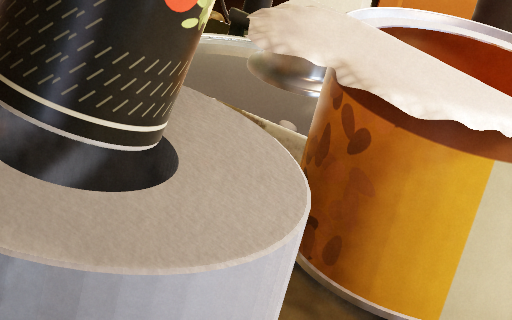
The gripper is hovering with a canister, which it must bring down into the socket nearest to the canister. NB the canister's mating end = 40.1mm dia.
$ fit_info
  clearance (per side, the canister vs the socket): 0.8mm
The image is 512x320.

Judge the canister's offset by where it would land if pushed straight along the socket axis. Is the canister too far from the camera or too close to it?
Too far from the camera, by 1 mm.
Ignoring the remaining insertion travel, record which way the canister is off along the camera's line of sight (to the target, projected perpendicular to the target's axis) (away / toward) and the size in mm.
Away, 1 mm
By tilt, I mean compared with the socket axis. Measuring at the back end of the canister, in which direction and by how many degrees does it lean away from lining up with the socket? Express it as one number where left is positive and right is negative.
-9°
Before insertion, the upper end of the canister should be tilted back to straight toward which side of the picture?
Left
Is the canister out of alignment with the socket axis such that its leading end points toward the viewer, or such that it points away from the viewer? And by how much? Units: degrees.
toward, 7°
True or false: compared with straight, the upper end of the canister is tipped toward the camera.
False
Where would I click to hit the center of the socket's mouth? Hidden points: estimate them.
[79, 141]
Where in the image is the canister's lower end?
[68, 106]
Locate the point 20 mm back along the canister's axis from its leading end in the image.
[102, 15]
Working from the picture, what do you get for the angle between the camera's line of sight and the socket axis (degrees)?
65°
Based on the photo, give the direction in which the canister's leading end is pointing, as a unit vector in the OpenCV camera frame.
[-0.38, 0.88, 0.27]
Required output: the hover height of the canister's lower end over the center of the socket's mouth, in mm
7 mm
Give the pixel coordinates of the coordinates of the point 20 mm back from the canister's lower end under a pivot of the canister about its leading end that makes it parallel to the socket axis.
[86, 14]
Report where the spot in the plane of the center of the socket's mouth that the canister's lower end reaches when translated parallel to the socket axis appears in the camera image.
[62, 135]
